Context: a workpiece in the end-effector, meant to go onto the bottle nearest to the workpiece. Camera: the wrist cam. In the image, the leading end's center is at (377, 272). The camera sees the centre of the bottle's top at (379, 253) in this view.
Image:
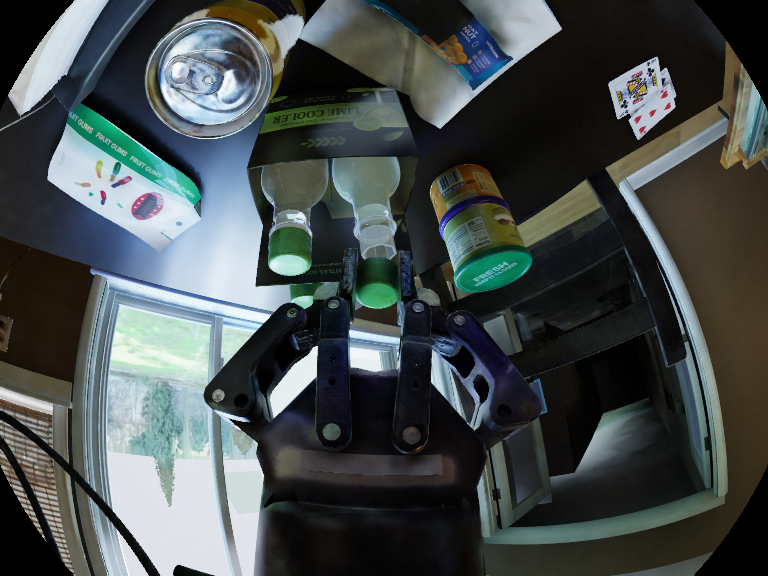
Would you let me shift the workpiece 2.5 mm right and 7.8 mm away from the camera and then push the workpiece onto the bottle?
No. That move goes the wrong way. Tilt the workpiece's rear end 8 degrees right and 15 degrees away from the camera, pivoting on its leading end. Shift the workpiece 2.5 mm right and 7.8 mm towards the camera. Then push it straight on.
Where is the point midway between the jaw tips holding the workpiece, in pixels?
(378, 261)
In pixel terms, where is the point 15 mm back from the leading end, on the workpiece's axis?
(376, 292)
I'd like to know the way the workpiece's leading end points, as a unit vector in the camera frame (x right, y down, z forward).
[0.01, -0.75, 0.66]
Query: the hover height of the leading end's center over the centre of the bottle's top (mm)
7.7 mm
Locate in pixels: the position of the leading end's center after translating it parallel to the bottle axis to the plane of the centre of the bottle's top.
(376, 261)
